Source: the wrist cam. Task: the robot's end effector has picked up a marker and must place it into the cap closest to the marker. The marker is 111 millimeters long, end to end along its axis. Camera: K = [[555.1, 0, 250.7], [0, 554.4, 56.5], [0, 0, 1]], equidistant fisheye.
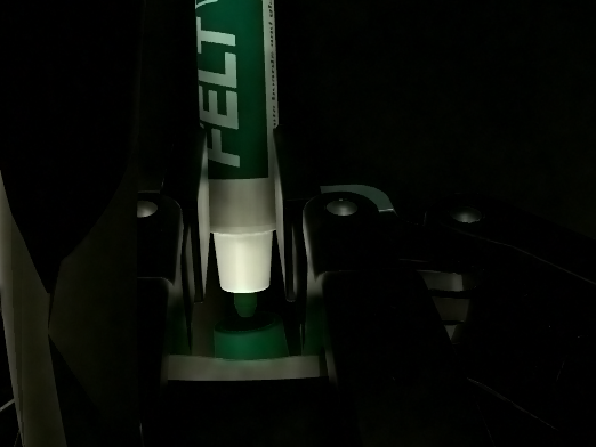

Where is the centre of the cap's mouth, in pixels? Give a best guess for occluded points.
x=248, y=321
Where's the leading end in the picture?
x=246, y=315
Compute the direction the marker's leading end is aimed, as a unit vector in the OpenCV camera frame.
[0.04, 0.99, -0.15]
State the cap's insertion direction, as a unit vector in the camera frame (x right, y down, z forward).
[0.12, 0.98, -0.16]
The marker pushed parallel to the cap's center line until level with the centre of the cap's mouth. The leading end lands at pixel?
x=247, y=324
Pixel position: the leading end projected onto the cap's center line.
x=247, y=313
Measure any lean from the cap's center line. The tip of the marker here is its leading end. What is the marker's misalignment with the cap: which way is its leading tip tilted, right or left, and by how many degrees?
Left, 5 degrees
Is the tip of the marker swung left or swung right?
It's swung left.
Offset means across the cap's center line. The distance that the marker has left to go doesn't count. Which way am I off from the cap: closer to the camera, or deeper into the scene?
Closer to the camera.
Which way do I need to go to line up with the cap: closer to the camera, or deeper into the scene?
Deeper into the scene.
